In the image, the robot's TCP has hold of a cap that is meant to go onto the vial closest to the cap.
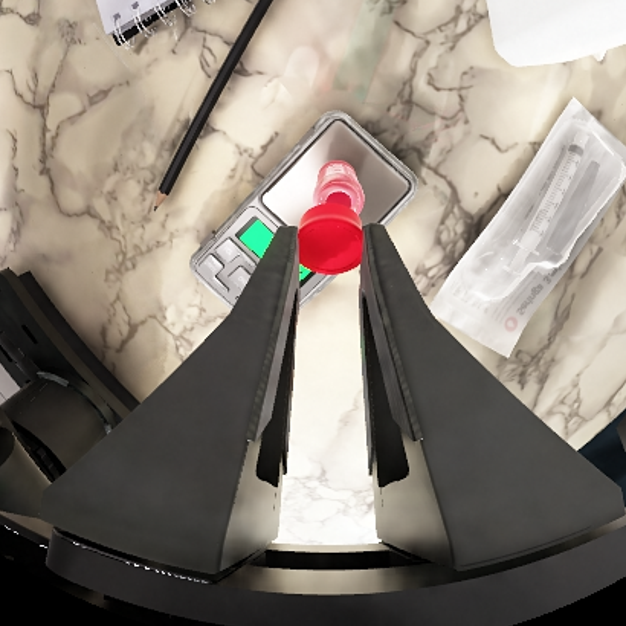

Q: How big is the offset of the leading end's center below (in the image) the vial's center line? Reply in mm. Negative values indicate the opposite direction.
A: -1.5
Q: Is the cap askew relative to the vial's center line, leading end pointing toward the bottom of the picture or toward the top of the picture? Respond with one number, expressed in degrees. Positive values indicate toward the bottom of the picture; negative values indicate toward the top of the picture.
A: -23
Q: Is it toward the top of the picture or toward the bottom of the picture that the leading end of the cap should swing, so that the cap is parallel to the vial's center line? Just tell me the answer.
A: down
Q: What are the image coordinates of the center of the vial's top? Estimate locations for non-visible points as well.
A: (338,204)
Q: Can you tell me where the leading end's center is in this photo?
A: (330,227)
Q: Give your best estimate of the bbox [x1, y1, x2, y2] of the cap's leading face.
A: [299, 202, 361, 250]
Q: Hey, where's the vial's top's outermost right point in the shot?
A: (362,204)
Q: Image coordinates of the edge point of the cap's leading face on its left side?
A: (299,226)
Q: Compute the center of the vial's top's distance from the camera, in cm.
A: 14.4 cm
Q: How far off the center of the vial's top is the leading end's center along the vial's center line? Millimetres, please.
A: Can't tell exactly from nearly end-on: roughly 22 to 37 mm. A side view would settle it.
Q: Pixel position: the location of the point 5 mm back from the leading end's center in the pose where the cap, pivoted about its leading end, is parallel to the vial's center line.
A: (330,232)
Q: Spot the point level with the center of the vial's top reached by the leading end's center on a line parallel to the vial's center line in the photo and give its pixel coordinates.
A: (330,200)
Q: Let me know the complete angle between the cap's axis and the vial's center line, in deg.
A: 23
